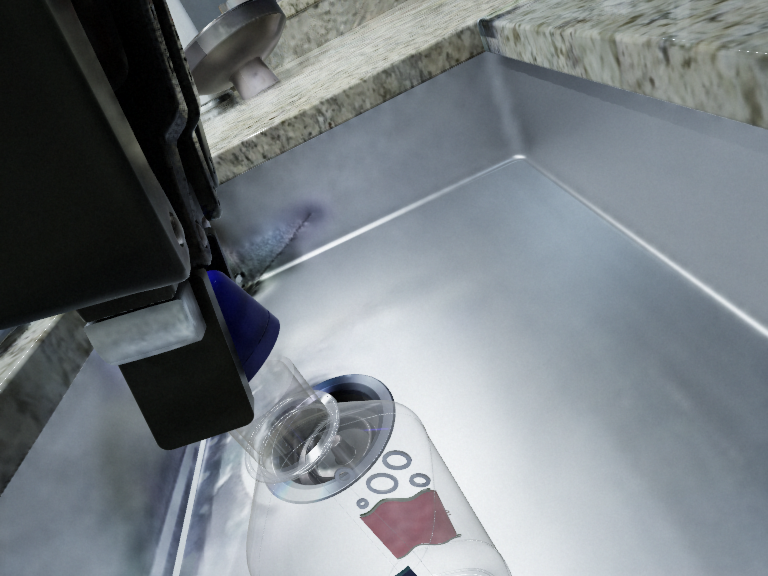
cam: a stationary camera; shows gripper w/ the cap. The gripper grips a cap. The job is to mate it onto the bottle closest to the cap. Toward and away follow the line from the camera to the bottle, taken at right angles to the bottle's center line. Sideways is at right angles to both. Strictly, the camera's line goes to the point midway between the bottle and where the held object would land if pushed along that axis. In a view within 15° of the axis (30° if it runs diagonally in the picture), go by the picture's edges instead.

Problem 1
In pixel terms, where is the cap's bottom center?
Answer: [237, 363]
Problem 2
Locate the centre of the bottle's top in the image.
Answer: [254, 388]
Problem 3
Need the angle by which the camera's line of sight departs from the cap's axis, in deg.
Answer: 71
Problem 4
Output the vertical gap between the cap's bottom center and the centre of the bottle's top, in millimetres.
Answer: 11
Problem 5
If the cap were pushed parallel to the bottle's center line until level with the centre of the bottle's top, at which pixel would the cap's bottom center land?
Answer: [259, 389]
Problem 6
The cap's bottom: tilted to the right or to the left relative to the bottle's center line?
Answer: Right
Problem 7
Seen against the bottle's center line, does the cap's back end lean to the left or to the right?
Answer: Left
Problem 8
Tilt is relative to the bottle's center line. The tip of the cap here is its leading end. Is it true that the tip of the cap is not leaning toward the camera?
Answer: No
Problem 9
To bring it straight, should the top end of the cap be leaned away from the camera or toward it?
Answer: Lean it 10 degrees toward the camera.
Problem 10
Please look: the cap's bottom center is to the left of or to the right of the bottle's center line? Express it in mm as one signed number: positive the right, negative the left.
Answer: 1
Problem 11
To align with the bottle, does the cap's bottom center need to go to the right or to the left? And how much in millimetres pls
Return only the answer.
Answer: 1 mm left
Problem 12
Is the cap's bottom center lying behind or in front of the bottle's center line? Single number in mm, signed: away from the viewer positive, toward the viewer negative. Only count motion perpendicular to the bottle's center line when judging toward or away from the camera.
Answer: -2
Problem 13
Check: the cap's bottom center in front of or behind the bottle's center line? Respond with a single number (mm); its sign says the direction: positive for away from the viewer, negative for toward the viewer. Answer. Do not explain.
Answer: -2
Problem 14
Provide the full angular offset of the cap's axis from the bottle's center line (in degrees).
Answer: 14
